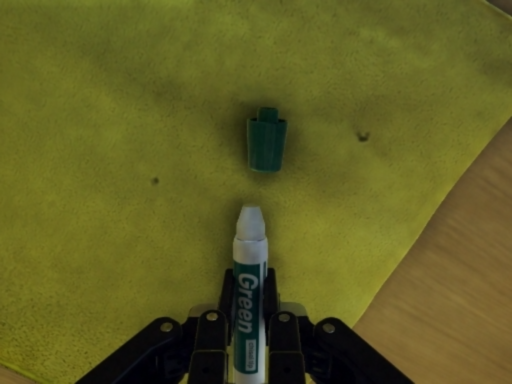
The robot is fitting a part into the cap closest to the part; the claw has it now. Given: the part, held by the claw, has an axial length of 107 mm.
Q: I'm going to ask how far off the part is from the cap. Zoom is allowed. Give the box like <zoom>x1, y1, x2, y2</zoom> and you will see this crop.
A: <zoom>170, 110, 350, 290</zoom>
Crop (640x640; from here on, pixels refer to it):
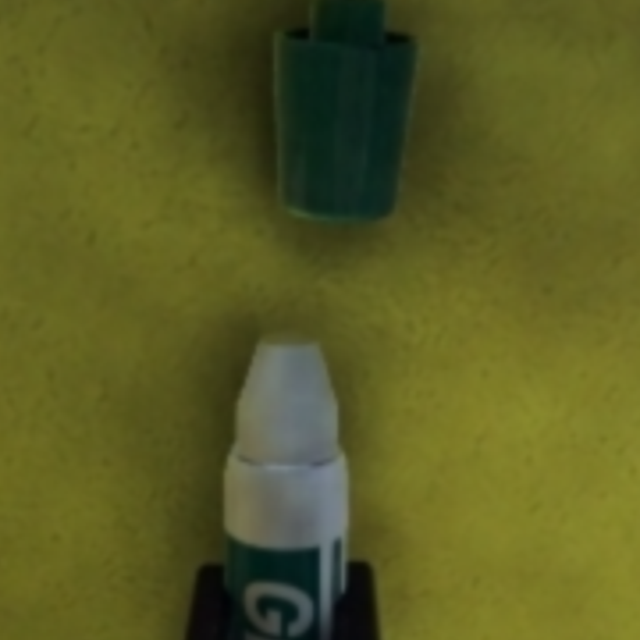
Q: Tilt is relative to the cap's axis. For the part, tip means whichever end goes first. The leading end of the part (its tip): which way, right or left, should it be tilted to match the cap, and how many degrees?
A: Right, 2°
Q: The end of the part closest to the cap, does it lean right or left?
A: It leans left.
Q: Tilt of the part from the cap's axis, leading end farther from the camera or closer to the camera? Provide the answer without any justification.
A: farther
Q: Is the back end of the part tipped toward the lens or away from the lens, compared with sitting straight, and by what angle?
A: Toward the lens, 6°
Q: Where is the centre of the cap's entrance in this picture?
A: x=338, y=206
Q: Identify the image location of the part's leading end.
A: x=288, y=339
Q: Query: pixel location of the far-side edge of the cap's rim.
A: x=337, y=192
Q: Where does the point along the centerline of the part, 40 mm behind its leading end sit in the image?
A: x=284, y=601
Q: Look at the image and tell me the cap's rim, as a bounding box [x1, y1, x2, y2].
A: [283, 192, 392, 221]
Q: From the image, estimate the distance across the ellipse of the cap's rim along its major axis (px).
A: 109 px
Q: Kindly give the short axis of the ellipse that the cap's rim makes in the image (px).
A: 28 px
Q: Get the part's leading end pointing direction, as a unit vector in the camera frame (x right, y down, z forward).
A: [0.02, -0.98, -0.21]
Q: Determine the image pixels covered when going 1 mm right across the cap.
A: 7.4
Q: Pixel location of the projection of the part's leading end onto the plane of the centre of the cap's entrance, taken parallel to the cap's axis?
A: x=293, y=204
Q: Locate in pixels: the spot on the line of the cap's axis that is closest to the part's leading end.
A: x=330, y=341
